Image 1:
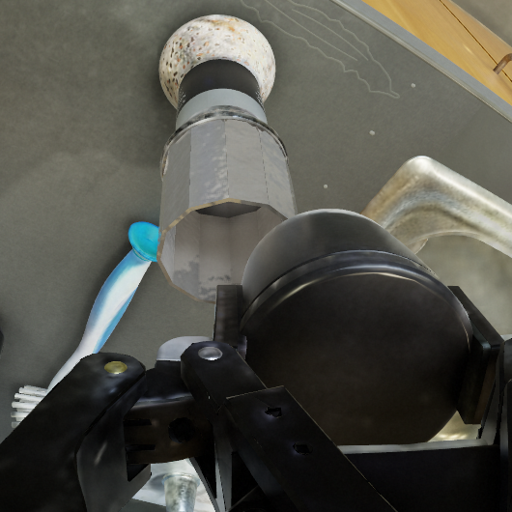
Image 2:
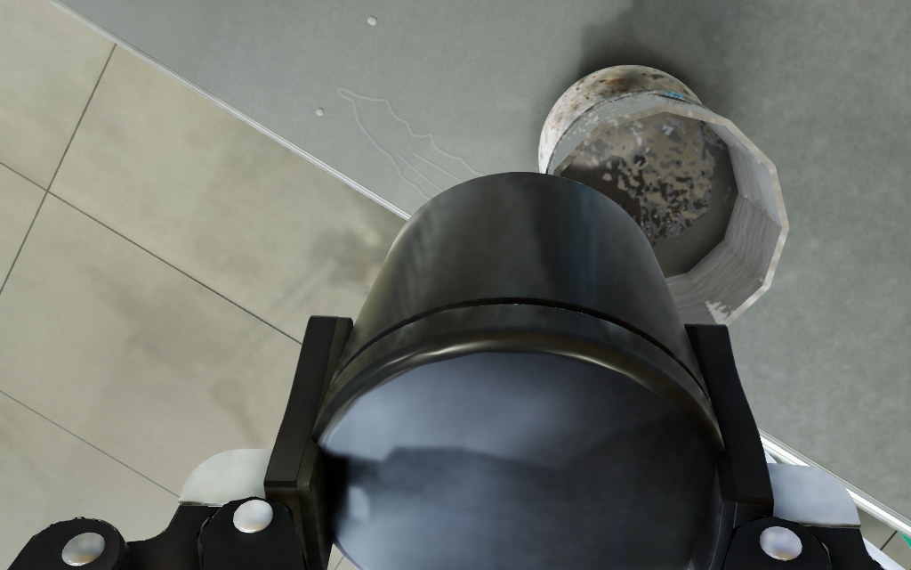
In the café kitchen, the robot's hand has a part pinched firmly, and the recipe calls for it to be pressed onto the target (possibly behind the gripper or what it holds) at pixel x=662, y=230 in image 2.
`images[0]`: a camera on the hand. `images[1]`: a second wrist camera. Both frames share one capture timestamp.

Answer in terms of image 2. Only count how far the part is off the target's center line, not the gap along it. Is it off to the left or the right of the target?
left

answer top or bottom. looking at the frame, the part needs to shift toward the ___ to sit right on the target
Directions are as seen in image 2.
top

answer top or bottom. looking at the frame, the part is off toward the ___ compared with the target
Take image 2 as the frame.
bottom

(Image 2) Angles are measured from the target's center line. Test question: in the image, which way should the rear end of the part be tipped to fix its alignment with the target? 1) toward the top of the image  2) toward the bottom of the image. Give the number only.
1

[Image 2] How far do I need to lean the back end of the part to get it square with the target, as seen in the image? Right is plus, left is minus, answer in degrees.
-2°
